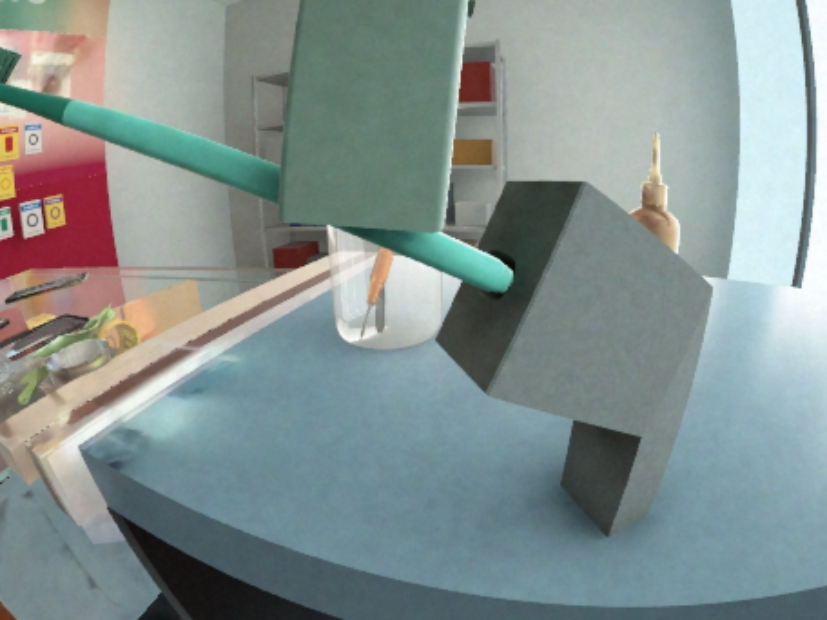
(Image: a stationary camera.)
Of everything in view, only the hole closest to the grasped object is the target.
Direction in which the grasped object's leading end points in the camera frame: [0.91, 0.38, 0.14]
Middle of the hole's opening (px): (493, 274)
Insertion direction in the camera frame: [0.86, 0.32, 0.40]
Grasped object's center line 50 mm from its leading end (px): (253, 174)
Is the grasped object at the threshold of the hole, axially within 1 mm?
Yes
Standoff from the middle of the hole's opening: 0.9 mm
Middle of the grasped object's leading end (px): (509, 282)
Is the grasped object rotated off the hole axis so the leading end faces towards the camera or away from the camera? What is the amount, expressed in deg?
Towards, 16°
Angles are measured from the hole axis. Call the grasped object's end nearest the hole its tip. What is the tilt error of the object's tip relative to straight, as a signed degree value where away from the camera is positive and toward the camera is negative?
-16°
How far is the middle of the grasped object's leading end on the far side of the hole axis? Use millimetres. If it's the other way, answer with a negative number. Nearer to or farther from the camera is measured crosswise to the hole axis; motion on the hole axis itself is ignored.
-8.2
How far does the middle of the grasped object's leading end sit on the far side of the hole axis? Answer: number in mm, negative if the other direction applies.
-8.2
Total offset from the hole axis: 8.2 mm
